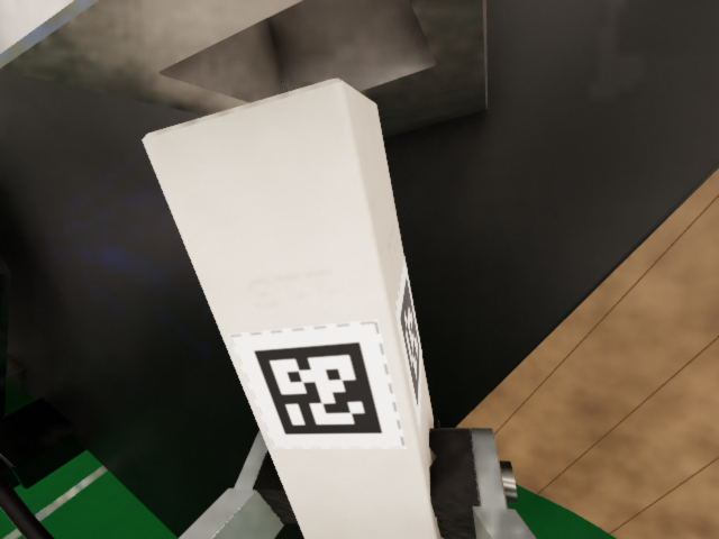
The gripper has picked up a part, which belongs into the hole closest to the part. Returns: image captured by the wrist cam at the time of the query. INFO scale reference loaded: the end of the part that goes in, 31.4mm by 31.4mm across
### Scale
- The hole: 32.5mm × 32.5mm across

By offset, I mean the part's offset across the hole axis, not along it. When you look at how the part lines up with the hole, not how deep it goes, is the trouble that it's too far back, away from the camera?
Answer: Yes

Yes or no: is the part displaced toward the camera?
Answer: No

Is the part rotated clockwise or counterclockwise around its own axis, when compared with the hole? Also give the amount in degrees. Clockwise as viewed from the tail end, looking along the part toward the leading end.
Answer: 9 degrees clockwise

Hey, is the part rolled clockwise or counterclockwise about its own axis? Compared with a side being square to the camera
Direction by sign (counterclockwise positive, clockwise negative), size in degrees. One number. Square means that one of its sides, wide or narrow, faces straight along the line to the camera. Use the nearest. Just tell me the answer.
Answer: +22

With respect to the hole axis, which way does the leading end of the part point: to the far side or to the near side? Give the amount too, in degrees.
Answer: 8 degrees to the near side

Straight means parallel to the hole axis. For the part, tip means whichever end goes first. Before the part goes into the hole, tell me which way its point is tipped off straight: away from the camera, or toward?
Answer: Toward

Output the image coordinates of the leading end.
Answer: (278, 115)

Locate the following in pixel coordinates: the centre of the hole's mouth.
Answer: (319, 68)

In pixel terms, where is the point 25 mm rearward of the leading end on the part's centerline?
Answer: (314, 248)

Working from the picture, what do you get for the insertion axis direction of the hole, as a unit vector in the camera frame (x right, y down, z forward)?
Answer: [-0.19, -0.96, -0.19]

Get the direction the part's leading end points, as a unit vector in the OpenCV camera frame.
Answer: [-0.21, -0.92, -0.33]

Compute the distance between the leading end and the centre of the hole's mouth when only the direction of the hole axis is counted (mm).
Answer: 4

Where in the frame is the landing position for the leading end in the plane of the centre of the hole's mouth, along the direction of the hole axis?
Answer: (272, 91)

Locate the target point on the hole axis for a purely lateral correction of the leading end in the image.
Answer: (324, 94)

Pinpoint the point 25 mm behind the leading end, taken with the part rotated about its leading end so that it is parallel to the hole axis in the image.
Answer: (309, 252)

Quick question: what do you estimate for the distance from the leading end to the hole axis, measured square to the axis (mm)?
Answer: 10
